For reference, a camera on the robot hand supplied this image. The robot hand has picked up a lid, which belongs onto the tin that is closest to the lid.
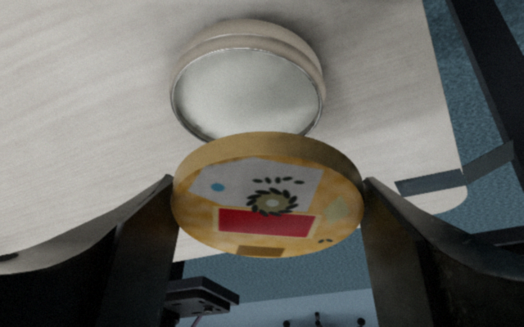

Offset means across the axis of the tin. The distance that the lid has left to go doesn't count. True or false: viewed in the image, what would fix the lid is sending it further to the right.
False

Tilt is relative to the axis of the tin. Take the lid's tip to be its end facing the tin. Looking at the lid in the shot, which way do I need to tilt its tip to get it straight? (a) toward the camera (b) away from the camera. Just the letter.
a
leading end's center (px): [267, 195]
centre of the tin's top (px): [246, 109]
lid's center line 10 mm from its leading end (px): [266, 218]
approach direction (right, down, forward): [0.04, -0.82, 0.58]
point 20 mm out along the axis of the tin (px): [243, 145]
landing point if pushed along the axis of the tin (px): [270, 110]
